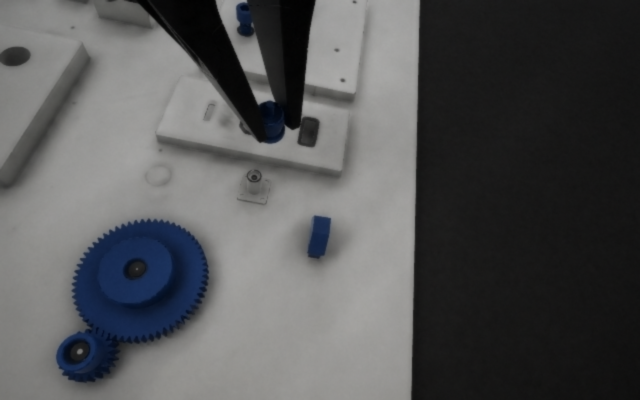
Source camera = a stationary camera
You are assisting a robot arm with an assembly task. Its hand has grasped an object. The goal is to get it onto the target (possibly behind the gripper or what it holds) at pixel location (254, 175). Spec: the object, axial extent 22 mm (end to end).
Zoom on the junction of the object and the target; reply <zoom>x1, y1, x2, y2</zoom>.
<zoom>210, 70, 330, 190</zoom>
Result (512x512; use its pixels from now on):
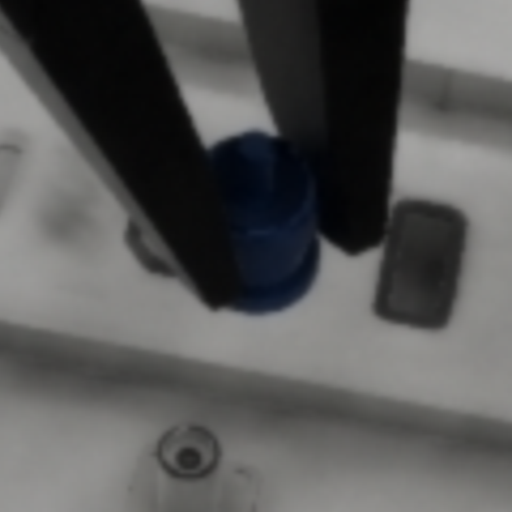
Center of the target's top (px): x=188, y=450
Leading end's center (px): x=255, y=261
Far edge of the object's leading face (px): x=255, y=206
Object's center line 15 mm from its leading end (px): x=255, y=184
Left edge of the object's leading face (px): x=190, y=259
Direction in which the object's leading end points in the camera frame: [-0.12, 0.36, 0.92]
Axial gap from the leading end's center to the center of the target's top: 40.5 mm
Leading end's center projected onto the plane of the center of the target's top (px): x=247, y=447
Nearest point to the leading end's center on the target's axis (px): x=185, y=263
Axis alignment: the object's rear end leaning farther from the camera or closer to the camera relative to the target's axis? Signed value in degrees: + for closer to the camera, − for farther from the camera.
6
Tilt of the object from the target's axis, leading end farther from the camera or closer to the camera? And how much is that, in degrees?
6° farther
